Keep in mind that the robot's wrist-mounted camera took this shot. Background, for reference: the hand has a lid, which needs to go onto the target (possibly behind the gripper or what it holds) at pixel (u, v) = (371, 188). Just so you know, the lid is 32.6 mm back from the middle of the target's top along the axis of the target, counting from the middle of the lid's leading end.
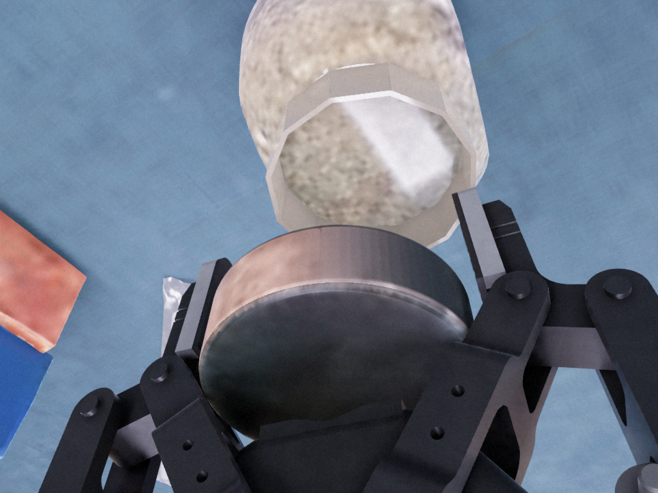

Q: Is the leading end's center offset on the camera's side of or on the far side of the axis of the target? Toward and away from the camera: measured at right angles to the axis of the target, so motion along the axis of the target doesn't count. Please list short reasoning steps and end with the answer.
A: Leading end at (340, 322), target at (371, 188)
Gap along the axis ≈ 32.6 mm
Pushed straight on, it lands at (341, 241)
Its miss has a component of 51.9 px away from the camera
Scale that way ≈ 2.75 px/mm
Offset = 51.9 / 2.75 = 18.9 mm
Final answer: far side
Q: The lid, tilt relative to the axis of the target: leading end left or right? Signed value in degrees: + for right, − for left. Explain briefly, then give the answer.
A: Leading end at (340, 322)
20 mm back along its center line: (340, 386)
If it were straight, that would be at (340, 387)
The difference has a component of 0.3 px right
At about 4.33 px/mm, that's 0.3 / 4.33 = 0.1 mm
Its tail end leans asin(0.1 / 20) = 0° that way
Final answer: 0
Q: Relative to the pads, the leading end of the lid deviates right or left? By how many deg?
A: 0°
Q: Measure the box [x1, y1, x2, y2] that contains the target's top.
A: [267, 91, 477, 266]
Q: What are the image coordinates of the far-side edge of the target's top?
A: (371, 266)
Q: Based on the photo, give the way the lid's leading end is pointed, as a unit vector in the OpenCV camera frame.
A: [0.02, -0.64, 0.77]
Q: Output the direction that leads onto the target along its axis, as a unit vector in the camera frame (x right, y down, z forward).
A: [0.02, -0.65, 0.76]
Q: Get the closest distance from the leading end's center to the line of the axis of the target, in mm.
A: 20.9
